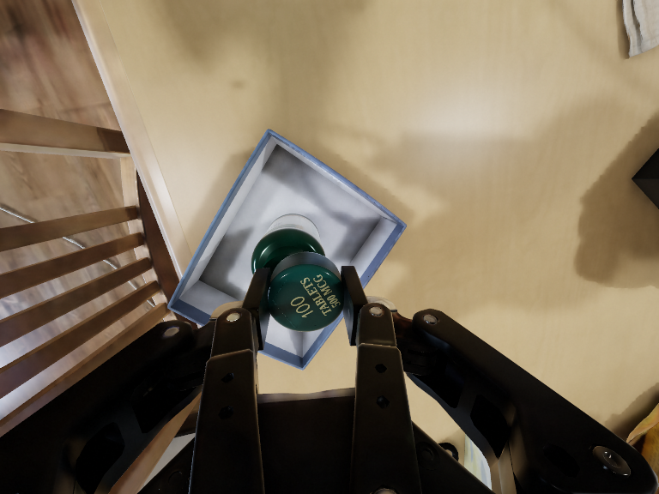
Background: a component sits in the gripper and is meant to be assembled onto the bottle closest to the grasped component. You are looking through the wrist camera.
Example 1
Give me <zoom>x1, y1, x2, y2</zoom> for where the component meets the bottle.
<zoom>180, 190, 360, 370</zoom>
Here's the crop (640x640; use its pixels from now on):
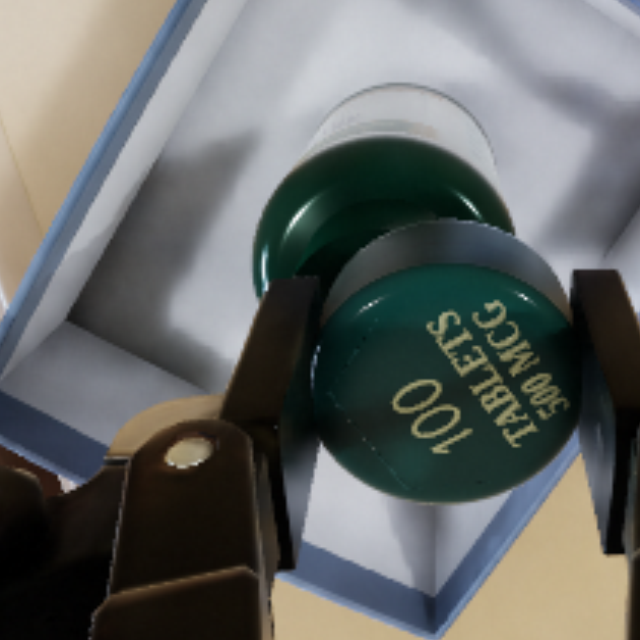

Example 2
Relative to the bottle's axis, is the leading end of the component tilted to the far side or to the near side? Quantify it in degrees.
7° to the near side
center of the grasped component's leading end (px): [448, 333]
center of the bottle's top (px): [379, 321]
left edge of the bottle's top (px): [280, 317]
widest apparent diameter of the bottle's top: 194 px
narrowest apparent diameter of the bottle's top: 178 px
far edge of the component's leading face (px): [440, 437]
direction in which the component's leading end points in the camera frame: [-0.08, -0.37, 0.92]
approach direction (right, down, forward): [-0.10, -0.26, 0.96]
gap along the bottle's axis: 5 mm
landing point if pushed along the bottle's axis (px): [447, 321]
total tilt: 7°
